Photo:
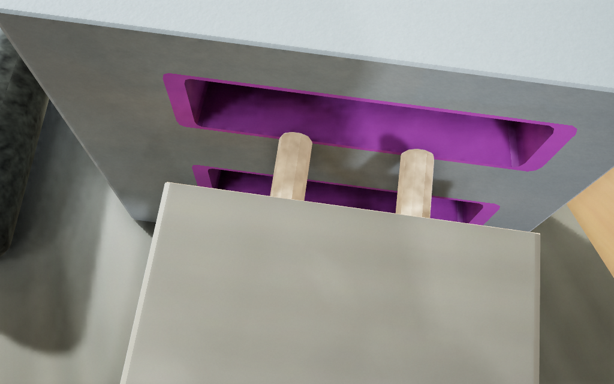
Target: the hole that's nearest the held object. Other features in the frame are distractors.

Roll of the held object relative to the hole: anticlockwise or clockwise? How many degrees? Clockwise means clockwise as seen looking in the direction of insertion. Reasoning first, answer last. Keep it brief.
Across its leading end, its midline runs from (280, 134) to (434, 155)
Matched to the hole, that would run from (279, 134) to (434, 155)
So it's rolled about 1° anticlockwise
=> 1 degree anticlockwise
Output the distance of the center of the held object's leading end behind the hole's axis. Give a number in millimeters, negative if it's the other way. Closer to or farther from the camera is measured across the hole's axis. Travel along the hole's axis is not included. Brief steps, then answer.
Leading end at (357, 145), hole at (363, 126)
Gap along the axis ≈ 4.2 mm
Pushed straight in, it lands at (358, 125)
Its miss has a component of 0.2 px toward the viewer
Scale that way ≈ 3.21 px/mm
Offset = 0.2 / 3.21 = 0.1 mm
=> -0.1
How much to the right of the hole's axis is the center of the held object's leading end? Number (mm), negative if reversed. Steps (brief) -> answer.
Leading end at (357, 145), hole at (363, 126)
Gap along the axis ≈ 4.2 mm
Pushed straight in, it lands at (358, 125)
Its miss has a component of 5.4 px to the left
Scale that way ≈ 5.47 px/mm
Offset = 5.4 / 5.47 = 1.0 mm
=> -1.0
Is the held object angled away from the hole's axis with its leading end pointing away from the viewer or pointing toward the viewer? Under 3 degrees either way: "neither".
Toward
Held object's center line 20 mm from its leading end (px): (344, 255)
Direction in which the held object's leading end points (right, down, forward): [0.14, -0.96, 0.25]
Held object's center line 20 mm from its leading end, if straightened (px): (348, 249)
